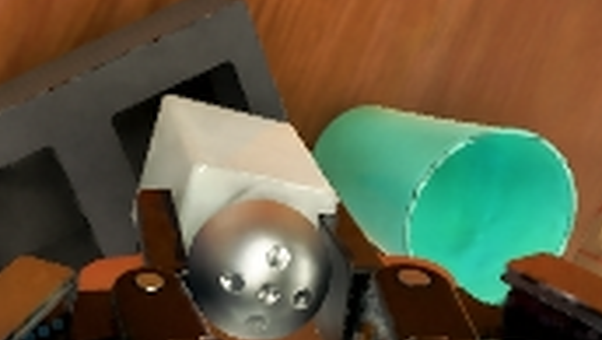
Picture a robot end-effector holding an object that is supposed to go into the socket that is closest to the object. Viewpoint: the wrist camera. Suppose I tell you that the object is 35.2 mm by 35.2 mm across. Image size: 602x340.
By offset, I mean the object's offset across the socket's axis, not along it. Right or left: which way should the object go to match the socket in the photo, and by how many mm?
Left, 2.5 mm
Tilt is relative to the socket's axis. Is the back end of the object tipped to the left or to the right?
left
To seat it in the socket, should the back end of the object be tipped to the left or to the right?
right
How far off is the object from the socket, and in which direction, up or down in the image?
5.3 mm down
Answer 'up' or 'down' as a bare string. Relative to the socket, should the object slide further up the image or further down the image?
up
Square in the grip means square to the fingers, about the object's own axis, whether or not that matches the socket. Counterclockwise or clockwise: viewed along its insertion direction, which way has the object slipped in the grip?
It has slipped clockwise in the grip.
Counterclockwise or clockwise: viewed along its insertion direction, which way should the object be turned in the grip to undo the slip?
It should be turned counterclockwise in the grip.
